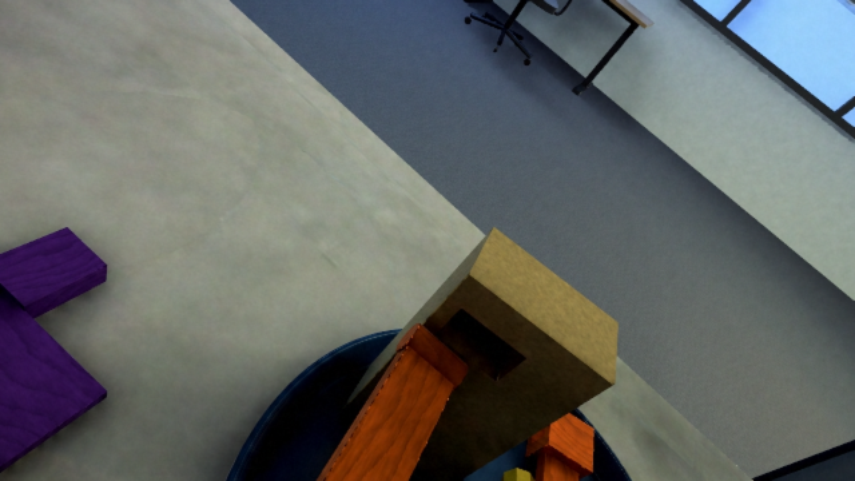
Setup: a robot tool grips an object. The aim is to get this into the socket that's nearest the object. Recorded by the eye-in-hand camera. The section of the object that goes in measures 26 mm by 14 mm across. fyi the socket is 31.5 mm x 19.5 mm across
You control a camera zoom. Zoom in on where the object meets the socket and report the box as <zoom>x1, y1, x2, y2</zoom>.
<zoom>310, 231, 560, 481</zoom>
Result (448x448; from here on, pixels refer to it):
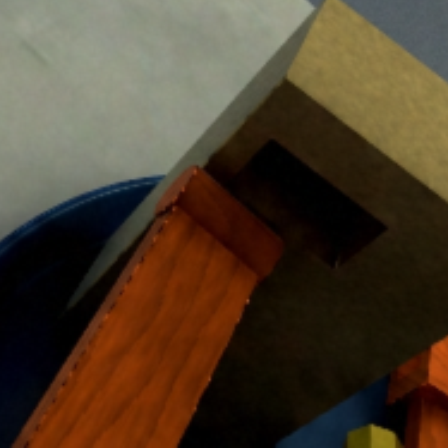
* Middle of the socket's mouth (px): (304, 206)
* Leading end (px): (232, 204)
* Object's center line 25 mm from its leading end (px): (182, 292)
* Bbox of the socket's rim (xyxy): [224, 137, 388, 270]
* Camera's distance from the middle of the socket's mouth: 19.4 cm
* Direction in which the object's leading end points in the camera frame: [0.42, -0.56, 0.72]
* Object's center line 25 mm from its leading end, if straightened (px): (190, 285)
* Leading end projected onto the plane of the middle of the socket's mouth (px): (235, 198)
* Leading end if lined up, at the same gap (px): (301, 212)

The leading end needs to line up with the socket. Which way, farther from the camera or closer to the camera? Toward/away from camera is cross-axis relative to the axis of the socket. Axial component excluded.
Closer

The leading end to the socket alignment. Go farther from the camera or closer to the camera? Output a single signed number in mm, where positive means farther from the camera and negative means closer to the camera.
-7

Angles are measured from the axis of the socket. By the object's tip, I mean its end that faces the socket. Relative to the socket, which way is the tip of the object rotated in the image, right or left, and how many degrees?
Right, 2 degrees

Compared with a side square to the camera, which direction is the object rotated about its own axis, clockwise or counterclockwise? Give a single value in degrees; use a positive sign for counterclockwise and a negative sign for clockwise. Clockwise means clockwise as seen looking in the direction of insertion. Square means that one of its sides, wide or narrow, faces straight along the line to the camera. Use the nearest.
-18

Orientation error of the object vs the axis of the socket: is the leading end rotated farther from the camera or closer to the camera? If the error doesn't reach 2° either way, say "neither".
Closer

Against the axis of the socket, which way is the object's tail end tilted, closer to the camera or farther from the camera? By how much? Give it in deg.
8° farther

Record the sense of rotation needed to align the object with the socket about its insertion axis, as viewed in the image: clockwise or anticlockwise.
anticlockwise
